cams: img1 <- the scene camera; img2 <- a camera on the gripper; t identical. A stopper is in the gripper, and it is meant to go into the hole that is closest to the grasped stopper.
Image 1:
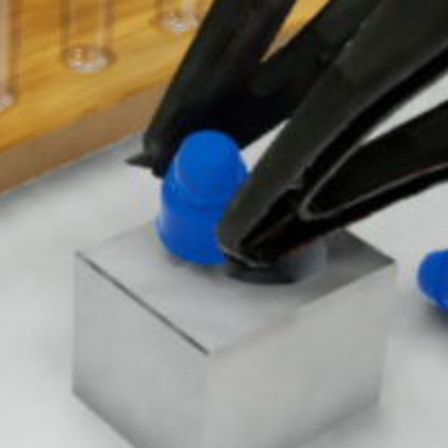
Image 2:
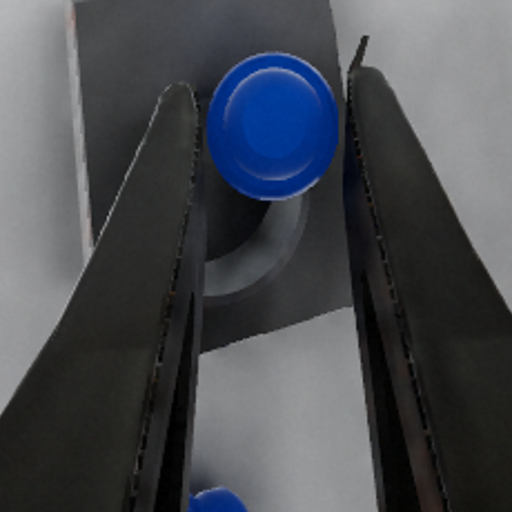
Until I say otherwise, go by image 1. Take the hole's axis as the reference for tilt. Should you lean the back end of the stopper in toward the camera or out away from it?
away

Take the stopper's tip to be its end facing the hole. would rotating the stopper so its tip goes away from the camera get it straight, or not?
no
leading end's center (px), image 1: (205, 226)
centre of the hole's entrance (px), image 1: (264, 249)
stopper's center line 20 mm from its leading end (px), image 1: (209, 146)
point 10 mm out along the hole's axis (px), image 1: (268, 199)
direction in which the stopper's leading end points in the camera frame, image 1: [-0.01, 0.66, 0.75]
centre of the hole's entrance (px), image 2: (221, 197)
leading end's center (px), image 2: (272, 125)
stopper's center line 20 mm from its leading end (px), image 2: (274, 122)
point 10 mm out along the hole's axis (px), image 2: (239, 219)
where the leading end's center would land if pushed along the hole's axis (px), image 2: (264, 119)
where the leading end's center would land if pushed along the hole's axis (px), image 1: (204, 245)
